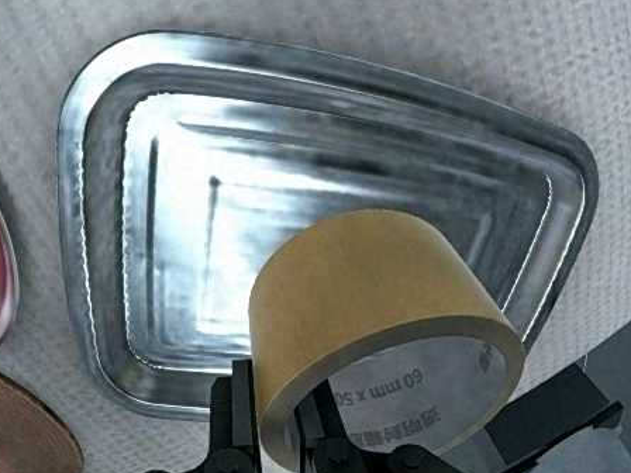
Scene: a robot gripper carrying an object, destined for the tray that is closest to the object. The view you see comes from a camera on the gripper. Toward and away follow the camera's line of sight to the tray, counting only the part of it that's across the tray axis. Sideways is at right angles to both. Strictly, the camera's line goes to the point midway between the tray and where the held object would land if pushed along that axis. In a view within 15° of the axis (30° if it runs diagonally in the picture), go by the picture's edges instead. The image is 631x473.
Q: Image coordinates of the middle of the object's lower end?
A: (358, 306)

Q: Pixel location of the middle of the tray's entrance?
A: (357, 289)

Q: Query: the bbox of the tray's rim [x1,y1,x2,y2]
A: [90, 60, 598, 402]

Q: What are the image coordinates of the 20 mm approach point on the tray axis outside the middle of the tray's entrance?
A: (370, 315)

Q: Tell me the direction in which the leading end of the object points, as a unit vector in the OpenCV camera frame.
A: [-0.18, -0.58, 0.80]

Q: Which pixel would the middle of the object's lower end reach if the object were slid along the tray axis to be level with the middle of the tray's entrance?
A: (350, 289)

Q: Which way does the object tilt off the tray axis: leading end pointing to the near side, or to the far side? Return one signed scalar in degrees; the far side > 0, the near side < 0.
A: -6

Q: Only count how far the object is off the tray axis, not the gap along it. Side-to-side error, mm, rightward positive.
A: -2.8 mm

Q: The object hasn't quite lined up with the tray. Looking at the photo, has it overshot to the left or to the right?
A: It has overshot to the left.

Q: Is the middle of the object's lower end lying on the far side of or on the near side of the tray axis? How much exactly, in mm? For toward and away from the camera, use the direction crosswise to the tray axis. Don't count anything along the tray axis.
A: near side, 1.5 mm

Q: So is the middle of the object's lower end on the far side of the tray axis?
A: no

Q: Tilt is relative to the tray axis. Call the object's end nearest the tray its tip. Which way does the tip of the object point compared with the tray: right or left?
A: Right

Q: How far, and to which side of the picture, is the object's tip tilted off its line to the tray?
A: 2° to the right
